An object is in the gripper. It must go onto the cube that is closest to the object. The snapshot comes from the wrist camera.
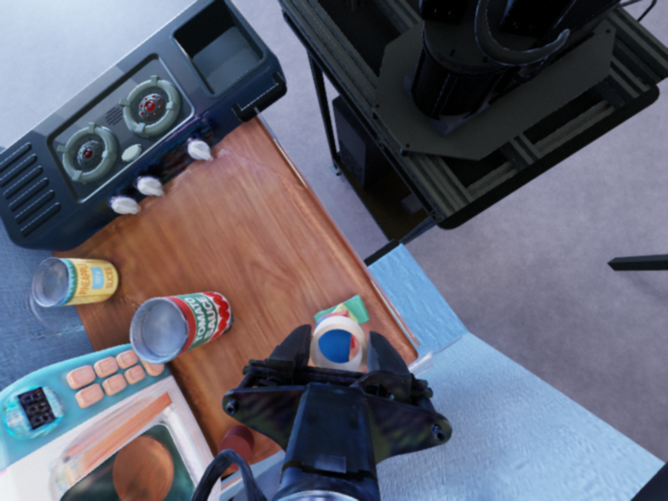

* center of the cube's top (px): (331, 345)
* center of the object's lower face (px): (339, 342)
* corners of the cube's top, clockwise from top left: (316, 322), (351, 327), (348, 368), (311, 362)
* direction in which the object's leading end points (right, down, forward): [0.05, -0.04, 1.00]
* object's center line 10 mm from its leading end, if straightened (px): (338, 346)
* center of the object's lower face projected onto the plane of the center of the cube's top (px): (340, 339)

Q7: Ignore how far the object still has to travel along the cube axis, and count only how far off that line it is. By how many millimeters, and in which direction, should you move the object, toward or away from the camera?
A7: 6.5 mm away from the camera

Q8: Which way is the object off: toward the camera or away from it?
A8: Toward the camera, 6.5 mm.

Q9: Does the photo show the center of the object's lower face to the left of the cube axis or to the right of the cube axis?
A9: right

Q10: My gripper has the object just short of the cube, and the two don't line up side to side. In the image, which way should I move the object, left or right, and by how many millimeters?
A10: Left, 4.7 mm

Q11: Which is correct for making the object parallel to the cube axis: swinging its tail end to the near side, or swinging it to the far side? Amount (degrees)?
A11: 7.2° to the near side

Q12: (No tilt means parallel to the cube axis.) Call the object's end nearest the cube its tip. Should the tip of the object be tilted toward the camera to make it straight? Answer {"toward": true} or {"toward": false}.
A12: {"toward": false}
